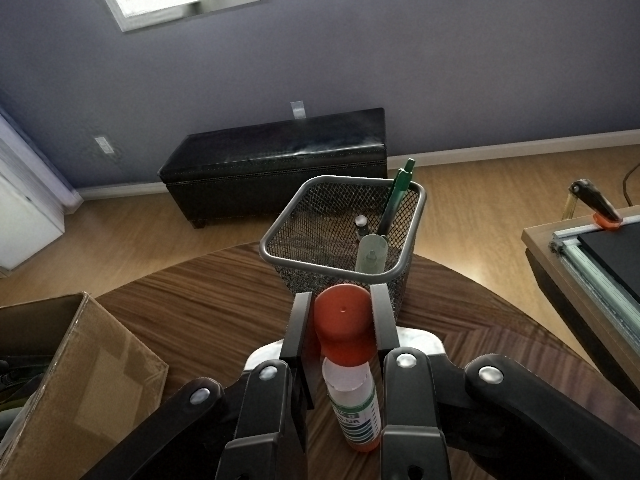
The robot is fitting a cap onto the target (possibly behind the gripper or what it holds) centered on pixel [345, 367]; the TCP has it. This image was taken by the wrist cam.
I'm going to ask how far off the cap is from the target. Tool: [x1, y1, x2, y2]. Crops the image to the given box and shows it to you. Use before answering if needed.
[270, 300, 410, 440]
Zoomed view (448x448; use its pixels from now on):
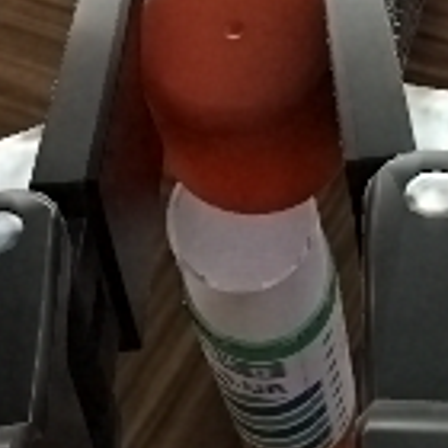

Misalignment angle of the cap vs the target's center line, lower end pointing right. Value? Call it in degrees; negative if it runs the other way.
1

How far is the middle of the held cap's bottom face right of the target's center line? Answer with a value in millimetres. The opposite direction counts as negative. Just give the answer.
5.5

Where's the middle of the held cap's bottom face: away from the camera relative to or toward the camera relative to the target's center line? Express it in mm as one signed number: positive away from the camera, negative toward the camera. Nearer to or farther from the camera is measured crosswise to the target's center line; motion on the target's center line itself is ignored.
-2.1

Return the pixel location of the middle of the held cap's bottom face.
[256, 119]

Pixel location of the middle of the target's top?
[241, 215]

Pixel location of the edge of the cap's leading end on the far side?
[234, 38]

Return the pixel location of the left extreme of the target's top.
[167, 234]

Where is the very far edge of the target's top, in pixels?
[224, 147]

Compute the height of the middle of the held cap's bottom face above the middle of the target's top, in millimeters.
29.8 mm

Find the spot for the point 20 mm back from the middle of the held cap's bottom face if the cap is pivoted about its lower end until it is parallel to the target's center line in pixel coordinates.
[236, 34]

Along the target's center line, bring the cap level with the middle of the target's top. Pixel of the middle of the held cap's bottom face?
[278, 219]
